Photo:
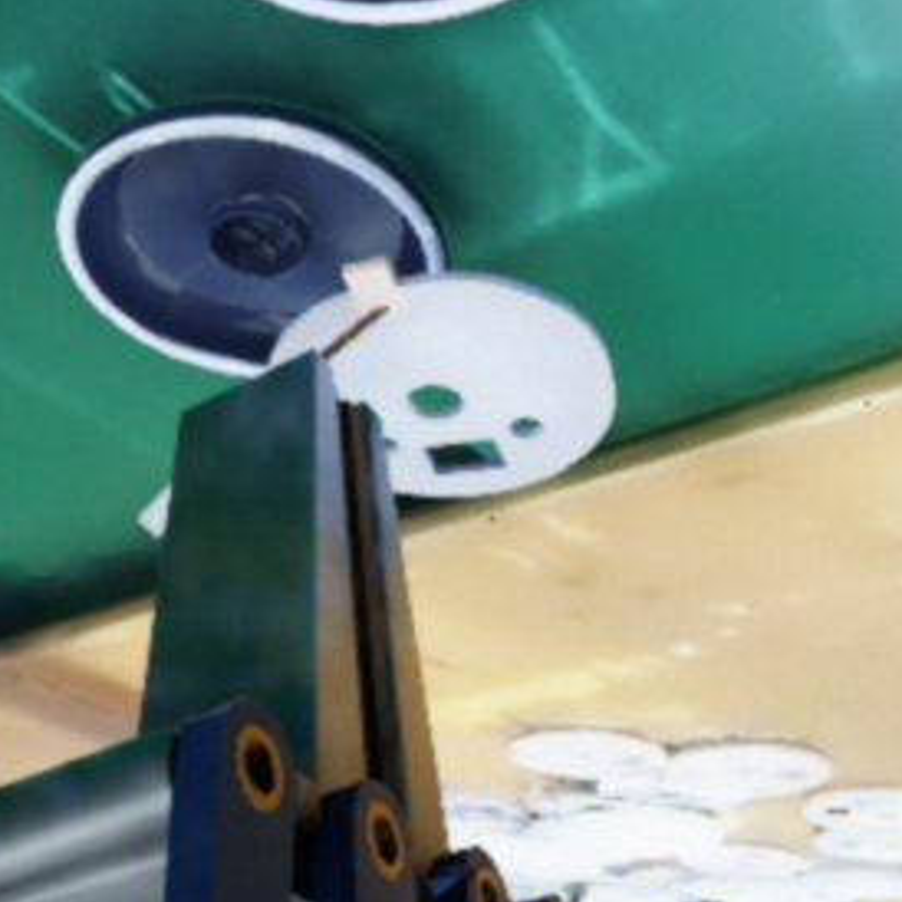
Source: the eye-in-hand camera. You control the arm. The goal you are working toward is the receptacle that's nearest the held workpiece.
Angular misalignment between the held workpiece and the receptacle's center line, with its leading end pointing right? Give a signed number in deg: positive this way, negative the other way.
+0.2

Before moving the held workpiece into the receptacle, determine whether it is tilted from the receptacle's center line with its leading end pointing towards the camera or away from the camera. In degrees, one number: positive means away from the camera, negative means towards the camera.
+1.4

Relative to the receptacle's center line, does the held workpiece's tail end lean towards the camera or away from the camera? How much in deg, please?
1.4° towards

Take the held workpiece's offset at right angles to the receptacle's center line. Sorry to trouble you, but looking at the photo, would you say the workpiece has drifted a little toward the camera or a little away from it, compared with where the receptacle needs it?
toward

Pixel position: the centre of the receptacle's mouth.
[251, 266]

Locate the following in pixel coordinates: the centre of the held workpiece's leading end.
[428, 386]

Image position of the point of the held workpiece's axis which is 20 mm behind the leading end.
[420, 501]

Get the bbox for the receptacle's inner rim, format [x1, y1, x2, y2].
[78, 136, 424, 368]

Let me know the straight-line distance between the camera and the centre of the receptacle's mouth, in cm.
18.4 cm

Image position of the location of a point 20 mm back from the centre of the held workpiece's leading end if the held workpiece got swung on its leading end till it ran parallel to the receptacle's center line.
[420, 502]

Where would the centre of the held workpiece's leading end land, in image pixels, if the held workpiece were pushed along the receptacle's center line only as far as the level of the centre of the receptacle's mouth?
[435, 276]
